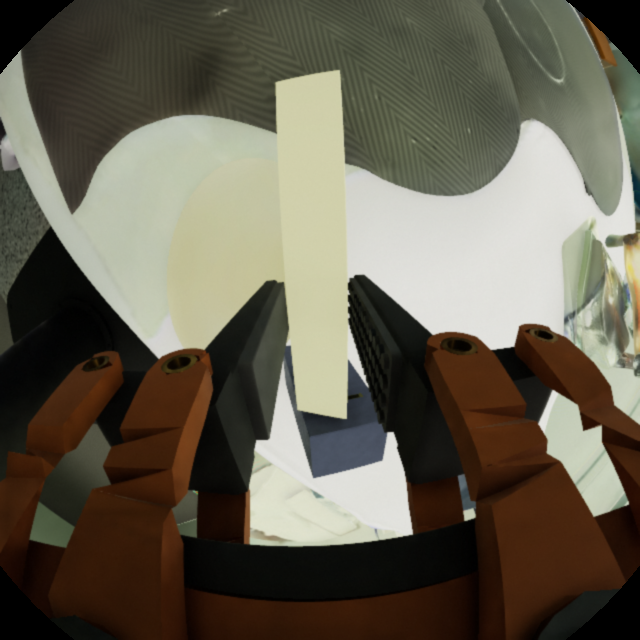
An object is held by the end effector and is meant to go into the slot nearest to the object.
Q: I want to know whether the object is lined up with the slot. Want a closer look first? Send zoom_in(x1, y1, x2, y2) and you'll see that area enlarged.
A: zoom_in(210, 210, 460, 460)
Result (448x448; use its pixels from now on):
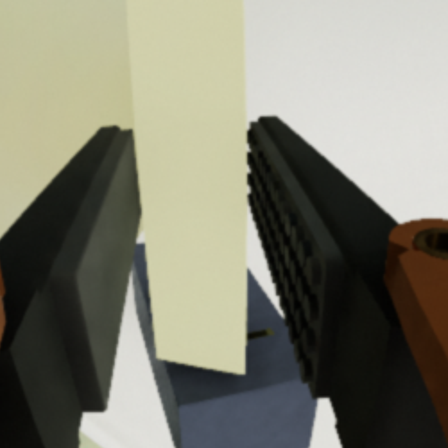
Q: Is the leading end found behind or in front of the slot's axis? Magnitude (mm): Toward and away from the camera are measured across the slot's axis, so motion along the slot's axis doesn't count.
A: 15 mm in front
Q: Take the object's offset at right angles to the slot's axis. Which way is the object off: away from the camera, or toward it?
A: toward
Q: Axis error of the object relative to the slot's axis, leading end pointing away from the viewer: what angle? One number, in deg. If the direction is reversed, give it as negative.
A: 0
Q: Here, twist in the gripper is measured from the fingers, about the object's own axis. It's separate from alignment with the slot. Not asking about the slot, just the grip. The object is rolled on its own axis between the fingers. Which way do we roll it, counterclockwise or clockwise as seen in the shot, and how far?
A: Counterclockwise, 20°
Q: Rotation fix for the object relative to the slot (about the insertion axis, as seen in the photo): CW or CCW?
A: CCW
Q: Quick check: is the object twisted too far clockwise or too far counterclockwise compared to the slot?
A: clockwise
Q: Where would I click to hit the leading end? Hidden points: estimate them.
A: (200, 365)
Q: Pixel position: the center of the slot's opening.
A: (226, 340)
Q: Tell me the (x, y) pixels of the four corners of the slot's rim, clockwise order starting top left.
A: (182, 346), (265, 329), (268, 335), (185, 352)
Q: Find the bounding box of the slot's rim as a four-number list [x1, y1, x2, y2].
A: [182, 329, 268, 352]
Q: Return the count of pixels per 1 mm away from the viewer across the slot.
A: 2.1
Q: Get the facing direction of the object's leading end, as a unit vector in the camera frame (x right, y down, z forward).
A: [0.04, 0.92, 0.38]
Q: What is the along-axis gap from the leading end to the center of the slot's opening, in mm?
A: 3
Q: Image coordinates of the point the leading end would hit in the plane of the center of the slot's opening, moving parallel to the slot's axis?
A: (200, 375)
